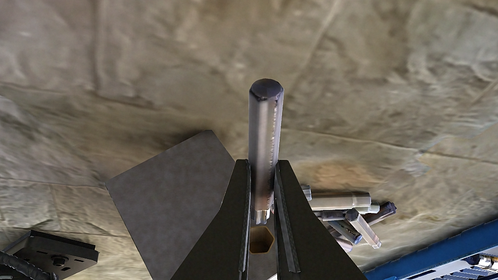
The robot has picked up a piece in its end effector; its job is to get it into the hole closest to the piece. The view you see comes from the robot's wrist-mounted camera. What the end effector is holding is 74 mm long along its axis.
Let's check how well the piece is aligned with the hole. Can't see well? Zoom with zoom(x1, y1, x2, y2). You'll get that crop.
zoom(190, 140, 310, 260)
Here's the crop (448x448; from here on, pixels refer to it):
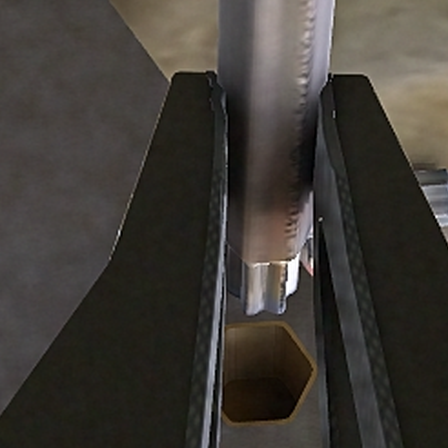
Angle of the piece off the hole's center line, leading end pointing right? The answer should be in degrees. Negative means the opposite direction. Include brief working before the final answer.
Leading end at (261, 290)
30 mm back along its center line: (269, 134)
If it were straight, that would be at (265, 173)
The difference has a component of 2.7 px right
At about 9.77 px/mm, that's 2.7 / 9.77 = 0.3 mm
Its tail end leans asin(0.3 / 30) = 1° that way, so its leading end points left
Answer: -1
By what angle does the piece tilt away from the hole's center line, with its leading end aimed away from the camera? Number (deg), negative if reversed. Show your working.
If it were straight, the piece would be seen about 23° from end-on
It's seen about 32° from end-on
Its tail end leans 32 - 23 = 9° farther from the camera, so its leading end points closer to the camera
Answer: -9
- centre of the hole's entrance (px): (257, 372)
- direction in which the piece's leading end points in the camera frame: [-0.01, 0.68, 0.73]
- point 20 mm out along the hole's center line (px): (259, 315)
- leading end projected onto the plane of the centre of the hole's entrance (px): (259, 373)
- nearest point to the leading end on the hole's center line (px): (259, 289)
